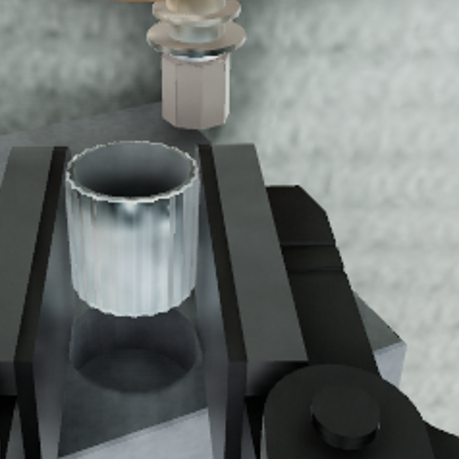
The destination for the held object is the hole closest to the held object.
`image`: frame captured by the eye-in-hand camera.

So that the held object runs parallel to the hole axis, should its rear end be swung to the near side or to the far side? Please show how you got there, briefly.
If it were straight, the held object would be seen about 49° from end-on
It's seen about 55° from end-on
Its rear end leans 55 - 49 = 6° to the far side, so its leading end points to the near side
Final answer: near side

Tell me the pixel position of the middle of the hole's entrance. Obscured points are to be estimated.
[132, 342]

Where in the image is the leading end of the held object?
[133, 283]

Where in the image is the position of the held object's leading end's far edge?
[134, 249]

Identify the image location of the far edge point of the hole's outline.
[132, 297]

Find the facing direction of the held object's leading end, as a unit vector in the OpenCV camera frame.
[0.03, 0.92, 0.39]

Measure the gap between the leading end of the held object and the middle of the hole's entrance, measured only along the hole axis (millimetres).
9.8 mm

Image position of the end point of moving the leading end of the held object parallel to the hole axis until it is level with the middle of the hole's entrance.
[133, 341]

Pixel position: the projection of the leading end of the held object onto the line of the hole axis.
[132, 283]
